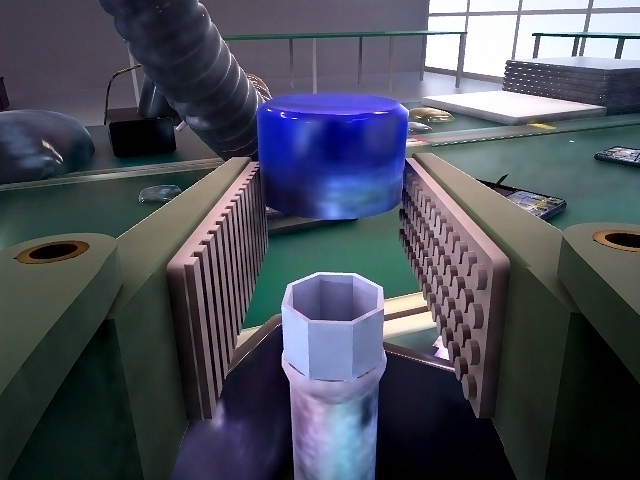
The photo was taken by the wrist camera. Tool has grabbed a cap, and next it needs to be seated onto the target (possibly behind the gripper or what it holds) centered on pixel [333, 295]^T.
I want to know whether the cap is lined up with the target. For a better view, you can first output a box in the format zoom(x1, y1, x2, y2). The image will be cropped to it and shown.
zoom(150, 0, 540, 390)
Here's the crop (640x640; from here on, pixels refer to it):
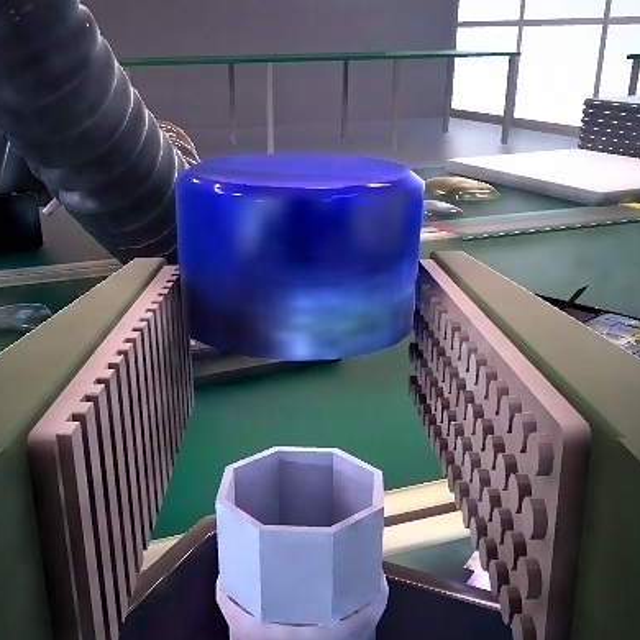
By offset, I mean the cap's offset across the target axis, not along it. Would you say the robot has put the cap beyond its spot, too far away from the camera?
No
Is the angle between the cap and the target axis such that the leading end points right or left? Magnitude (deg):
1° left
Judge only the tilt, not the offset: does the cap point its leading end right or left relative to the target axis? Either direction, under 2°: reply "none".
none
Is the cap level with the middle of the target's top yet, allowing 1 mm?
No
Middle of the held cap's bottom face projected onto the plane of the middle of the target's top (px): (297, 491)
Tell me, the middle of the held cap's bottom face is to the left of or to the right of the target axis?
Left
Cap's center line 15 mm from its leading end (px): (298, 216)
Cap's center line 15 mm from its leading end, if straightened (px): (296, 216)
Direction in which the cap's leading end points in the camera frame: [0.00, 0.91, 0.41]
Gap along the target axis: 30 mm
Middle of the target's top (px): (301, 485)
